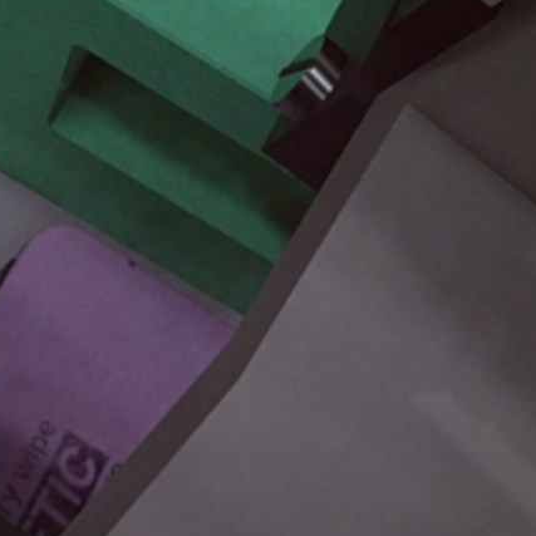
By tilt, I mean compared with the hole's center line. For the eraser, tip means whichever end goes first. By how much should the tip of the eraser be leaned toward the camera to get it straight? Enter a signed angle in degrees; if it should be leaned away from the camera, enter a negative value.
3°
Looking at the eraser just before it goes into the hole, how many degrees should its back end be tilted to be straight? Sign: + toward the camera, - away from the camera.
-3°
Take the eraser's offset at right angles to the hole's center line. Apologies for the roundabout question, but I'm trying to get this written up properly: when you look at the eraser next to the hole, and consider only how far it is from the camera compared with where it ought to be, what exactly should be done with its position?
Move it closer to the camera
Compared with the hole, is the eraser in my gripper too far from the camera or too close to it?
It's too far from the camera.
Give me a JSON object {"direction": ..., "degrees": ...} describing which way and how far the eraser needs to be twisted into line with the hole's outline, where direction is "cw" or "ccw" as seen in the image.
{"direction": "ccw", "degrees": 7}
